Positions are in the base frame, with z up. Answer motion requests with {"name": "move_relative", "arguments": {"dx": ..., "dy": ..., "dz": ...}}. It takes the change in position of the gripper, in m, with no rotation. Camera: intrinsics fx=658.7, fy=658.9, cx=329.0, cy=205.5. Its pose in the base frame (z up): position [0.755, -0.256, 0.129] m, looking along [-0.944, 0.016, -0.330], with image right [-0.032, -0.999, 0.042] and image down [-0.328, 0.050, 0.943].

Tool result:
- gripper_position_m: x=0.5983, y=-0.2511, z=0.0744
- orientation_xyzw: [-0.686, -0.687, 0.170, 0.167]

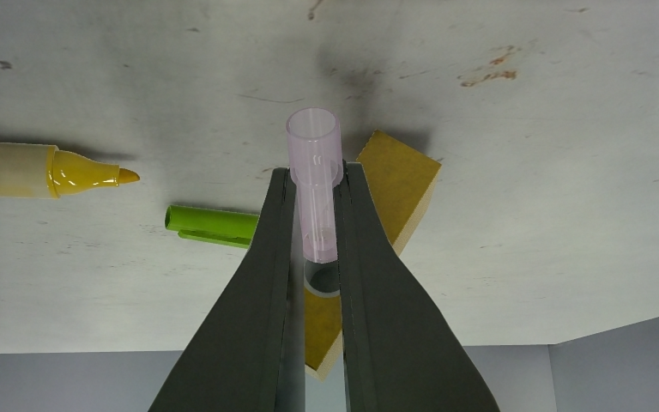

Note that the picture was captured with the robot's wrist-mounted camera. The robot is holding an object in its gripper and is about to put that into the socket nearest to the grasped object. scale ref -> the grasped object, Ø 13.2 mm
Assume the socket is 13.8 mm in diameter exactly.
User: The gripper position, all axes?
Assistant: x=0.5983, y=-0.2511, z=0.0744
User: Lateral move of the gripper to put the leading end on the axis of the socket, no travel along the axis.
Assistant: {"name": "move_relative", "arguments": {"dx": 0.0000, "dy": -0.0001, "dz": 0.0000}}
